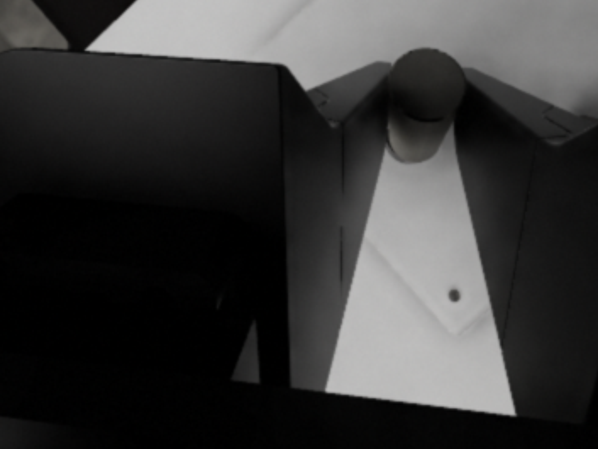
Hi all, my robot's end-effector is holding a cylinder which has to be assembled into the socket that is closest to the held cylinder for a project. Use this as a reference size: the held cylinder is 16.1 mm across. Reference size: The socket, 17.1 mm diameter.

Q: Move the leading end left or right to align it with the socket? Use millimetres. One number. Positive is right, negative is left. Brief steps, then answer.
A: Leading end at (415, 136), socket at (410, 137)
Gap along the axis ≈ 6.9 mm
Pushed straight in, it lands at (414, 132)
Its miss has a component of 4.5 px right
Scale that way ≈ 3.1 px/mm
Offset = 4.5 / 3.1 = 1.5 mm
Final answer: -1.5

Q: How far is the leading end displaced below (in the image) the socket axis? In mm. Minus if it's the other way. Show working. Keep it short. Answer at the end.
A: Leading end at (415, 136), socket at (410, 137)
Gap along the axis ≈ 6.9 mm
Pushed straight in, it lands at (414, 132)
Its miss has a component of 4.6 px up in the image
Scale that way ≈ 3.12 px/mm
Offset = 4.6 / 3.12 = 1.5 mm
Final answer: -1.5

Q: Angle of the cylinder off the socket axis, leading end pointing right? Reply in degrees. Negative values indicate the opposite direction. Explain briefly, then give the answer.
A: Leading end at (415, 136)
30 mm back along its center line: (421, 109)
If it were straight, that would be at (416, 156)
The difference has a component of 5.0 px right
At about 4.17 px/mm, that's 5.0 / 4.17 = 1.2 mm
Its rear end leans asin(1.2 / 30) = 2° that way, so its leading end points left
Final answer: -2

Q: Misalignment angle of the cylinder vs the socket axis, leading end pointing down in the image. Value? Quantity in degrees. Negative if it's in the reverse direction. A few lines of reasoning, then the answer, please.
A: Leading end at (415, 136)
30 mm back along its center line: (421, 109)
If it were straight, that would be at (416, 156)
The difference has a component of 45.9 px up in the image
At about 4.19 px/mm, that's 45.9 / 4.19 = 11.0 mm
Its rear end leans asin(11.0 / 30) = 22° that way, so its leading end points down in the image
Final answer: 22

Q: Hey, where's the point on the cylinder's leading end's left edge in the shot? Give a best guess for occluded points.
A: (388, 135)

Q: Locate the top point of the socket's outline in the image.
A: (410, 110)

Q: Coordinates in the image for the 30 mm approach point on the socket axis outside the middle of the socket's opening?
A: (410, 156)

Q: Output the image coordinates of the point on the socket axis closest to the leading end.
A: (410, 140)
